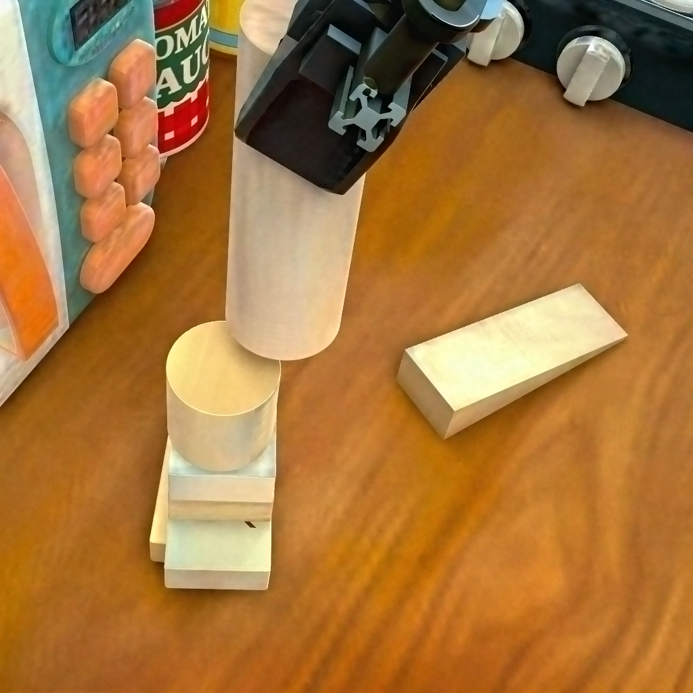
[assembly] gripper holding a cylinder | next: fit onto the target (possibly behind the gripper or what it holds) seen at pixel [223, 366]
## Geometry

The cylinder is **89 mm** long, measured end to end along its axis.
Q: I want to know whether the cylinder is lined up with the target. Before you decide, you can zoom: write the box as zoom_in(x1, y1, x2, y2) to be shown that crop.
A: zoom_in(110, 120, 460, 470)
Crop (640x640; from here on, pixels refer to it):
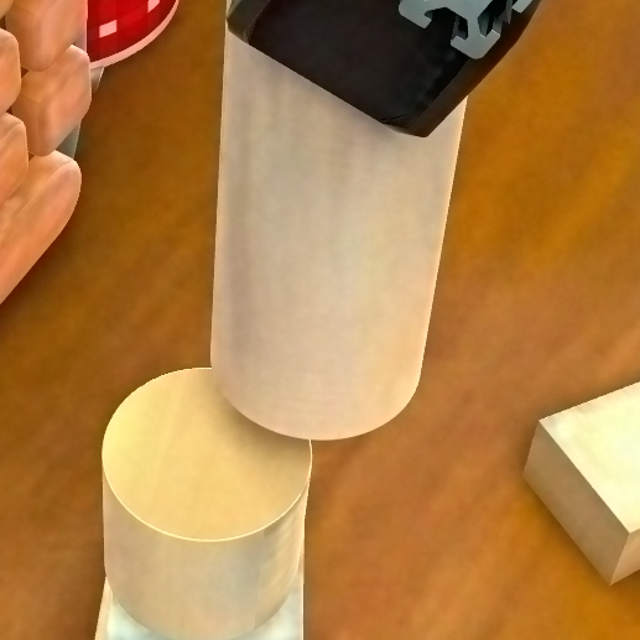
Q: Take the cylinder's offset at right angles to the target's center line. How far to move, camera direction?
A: 12 mm toward the camera.
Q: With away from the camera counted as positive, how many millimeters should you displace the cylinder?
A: -12 mm
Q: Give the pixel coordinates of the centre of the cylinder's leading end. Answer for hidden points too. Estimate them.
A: (316, 360)
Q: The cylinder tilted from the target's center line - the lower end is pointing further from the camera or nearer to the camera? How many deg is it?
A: Nearer, 5 degrees
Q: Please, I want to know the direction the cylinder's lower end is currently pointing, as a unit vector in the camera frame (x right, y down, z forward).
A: [-0.12, 0.64, 0.76]
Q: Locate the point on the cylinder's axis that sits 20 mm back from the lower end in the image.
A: (326, 261)
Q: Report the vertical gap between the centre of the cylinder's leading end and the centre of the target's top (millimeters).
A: 8 mm
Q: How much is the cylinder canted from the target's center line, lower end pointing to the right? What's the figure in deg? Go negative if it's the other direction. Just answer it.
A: 0
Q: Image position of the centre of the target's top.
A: (207, 451)
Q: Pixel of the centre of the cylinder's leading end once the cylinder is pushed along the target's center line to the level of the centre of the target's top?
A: (311, 393)
